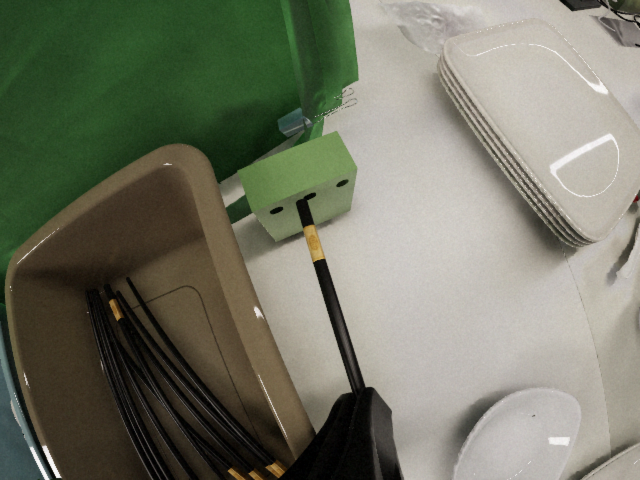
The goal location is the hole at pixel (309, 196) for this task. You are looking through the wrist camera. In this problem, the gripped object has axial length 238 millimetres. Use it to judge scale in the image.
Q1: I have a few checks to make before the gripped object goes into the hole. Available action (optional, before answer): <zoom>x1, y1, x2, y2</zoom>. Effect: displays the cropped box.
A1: <zoom>250, 150, 350, 250</zoom>
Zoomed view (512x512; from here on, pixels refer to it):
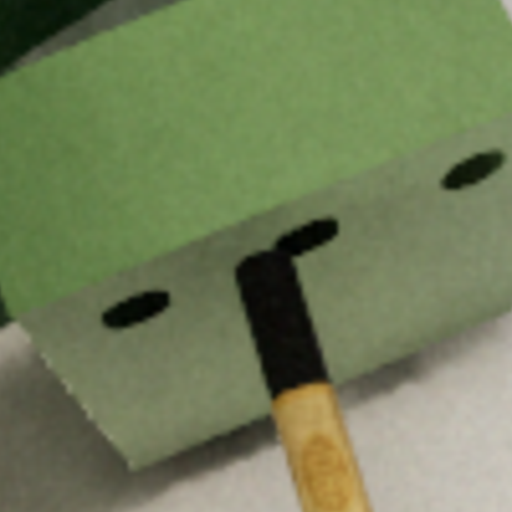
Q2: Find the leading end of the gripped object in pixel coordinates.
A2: [262, 263]
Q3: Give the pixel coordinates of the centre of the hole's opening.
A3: [306, 238]
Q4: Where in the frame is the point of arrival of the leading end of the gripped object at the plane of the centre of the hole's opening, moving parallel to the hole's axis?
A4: [248, 231]
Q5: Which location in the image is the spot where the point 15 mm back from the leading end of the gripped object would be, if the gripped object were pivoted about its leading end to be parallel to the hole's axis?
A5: [314, 382]
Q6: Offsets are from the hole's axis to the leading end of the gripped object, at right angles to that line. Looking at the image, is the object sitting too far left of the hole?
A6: Yes
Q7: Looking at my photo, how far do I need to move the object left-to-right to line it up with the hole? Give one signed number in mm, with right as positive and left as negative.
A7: +5.6 mm
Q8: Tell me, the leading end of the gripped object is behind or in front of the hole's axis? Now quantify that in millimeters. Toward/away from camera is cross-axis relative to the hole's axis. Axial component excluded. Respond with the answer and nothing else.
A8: 9.0 mm in front
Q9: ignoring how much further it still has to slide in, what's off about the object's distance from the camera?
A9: it's too close
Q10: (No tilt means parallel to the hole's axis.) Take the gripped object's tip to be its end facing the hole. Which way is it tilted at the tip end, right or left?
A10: right
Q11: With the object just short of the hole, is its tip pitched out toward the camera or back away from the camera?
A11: Back away from the camera
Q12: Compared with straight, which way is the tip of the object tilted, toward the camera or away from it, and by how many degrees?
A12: Away from the camera, 8°
